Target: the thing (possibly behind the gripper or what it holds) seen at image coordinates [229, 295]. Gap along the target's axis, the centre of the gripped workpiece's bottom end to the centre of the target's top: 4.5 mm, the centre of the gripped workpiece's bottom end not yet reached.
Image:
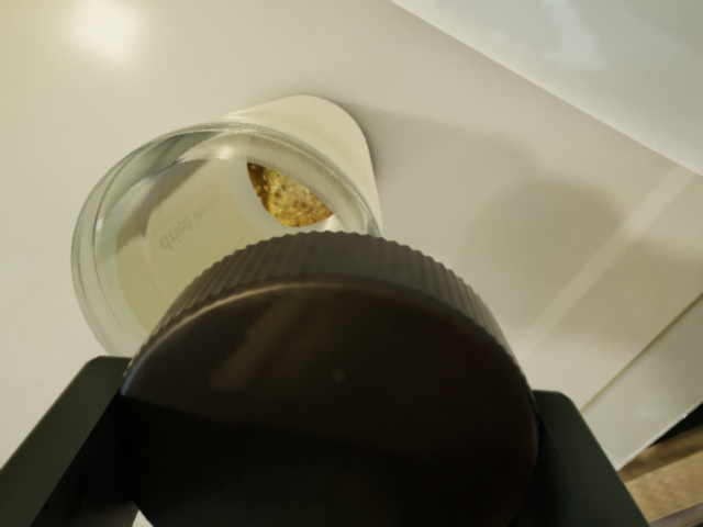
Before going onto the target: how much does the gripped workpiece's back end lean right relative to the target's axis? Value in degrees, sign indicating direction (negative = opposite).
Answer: 0
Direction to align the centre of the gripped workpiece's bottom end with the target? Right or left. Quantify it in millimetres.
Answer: left, 17.9 mm
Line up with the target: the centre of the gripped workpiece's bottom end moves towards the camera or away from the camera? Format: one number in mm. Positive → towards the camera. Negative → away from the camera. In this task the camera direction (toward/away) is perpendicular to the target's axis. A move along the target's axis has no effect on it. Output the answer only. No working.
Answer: 9.2
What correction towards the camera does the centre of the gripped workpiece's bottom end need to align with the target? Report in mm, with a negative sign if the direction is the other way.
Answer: 9.2
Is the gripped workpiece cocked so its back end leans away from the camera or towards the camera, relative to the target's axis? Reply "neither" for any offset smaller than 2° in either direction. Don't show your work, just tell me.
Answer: neither
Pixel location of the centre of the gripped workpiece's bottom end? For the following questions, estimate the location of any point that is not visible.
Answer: (331, 396)
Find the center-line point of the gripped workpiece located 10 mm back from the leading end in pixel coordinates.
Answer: (327, 450)
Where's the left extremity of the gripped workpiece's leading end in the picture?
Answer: (153, 353)
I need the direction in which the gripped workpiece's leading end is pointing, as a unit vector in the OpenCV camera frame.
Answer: [0.01, -0.40, 0.92]
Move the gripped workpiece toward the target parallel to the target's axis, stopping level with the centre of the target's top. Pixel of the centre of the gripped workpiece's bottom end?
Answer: (332, 376)
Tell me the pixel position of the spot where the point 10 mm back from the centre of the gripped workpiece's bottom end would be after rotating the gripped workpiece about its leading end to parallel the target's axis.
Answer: (327, 449)
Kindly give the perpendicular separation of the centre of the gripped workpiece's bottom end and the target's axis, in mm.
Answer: 20.2 mm
